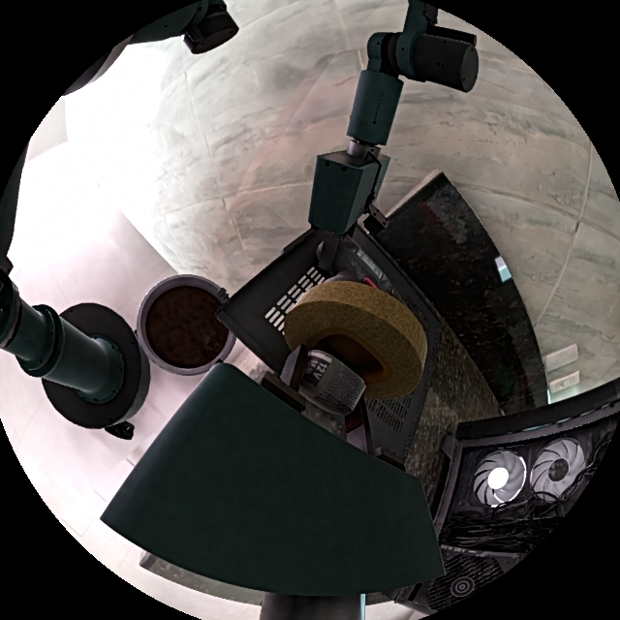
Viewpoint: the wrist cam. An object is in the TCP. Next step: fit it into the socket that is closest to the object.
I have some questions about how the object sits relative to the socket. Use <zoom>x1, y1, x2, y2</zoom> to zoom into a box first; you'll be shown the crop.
<zoom>280, 300, 420, 440</zoom>
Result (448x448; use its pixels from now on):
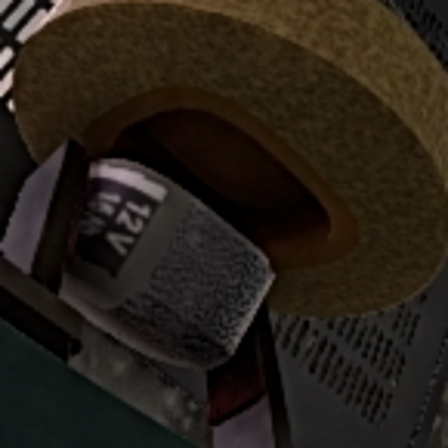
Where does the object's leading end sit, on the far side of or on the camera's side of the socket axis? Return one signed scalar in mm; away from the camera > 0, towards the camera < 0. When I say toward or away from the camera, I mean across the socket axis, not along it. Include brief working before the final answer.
Leading end at (172, 220), socket at (214, 193)
Gap along the axis ≈ 9.0 mm
Pushed straight in, it lands at (187, 193)
Its miss has a component of 11.9 px away from the camera
Scale that way ≈ 1.99 px/mm
Offset = 11.9 / 1.99 = 6.0 mm
So: 6.0
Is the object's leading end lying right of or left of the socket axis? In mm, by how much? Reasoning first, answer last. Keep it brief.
Leading end at (172, 220), socket at (214, 193)
Gap along the axis ≈ 9.0 mm
Pushed straight in, it lands at (187, 193)
Its miss has a component of 24.0 px left
Scale that way ≈ 3.88 px/mm
Offset = 24.0 / 3.88 = 6.2 mm
So: Left, 6.2 mm
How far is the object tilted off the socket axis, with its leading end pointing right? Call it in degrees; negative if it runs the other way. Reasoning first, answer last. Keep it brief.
Leading end at (172, 220)
30 mm back along its center line: (110, 320)
If it were straight, that would be at (118, 318)
The difference has a component of 6.5 px left
At about 4.18 px/mm, that's 6.5 / 4.18 = 1.6 mm
Its rear end leans asin(1.6 / 30) = 3° that way, so its leading end points right
So: 3
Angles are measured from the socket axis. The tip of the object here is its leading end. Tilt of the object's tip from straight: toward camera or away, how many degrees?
Toward, 11°
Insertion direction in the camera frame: [0.47, -0.64, 0.60]
